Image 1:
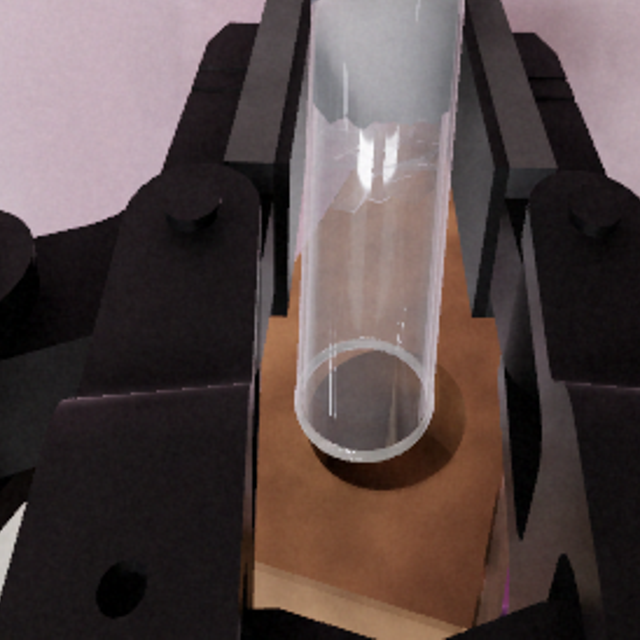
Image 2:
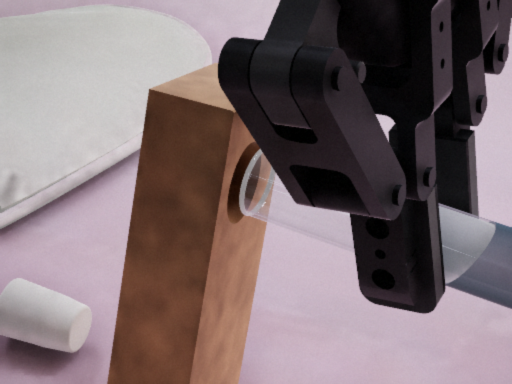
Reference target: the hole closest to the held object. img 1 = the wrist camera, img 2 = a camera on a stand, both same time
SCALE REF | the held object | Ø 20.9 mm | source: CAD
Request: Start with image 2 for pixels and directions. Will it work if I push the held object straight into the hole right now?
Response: No. Swing the held object's back end 3° up in the image and 3° farther from the camera, pivoting on its leading end. Shift the held object 2 mm down in the image and 3 mm closer to the camera. Then slide it straight in.
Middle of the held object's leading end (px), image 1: [364, 399]
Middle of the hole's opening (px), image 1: [386, 412]
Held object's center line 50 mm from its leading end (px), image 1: [382, 92]
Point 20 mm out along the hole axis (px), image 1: [383, 298]
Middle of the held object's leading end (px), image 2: [255, 180]
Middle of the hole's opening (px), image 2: [244, 183]
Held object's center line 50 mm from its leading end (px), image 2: [420, 236]
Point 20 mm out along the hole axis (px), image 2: [310, 201]
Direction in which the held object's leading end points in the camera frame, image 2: [-0.89, -0.31, 0.35]
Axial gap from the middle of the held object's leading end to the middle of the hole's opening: 2 mm
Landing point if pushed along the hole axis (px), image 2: [249, 178]
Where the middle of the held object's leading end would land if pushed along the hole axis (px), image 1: [364, 411]
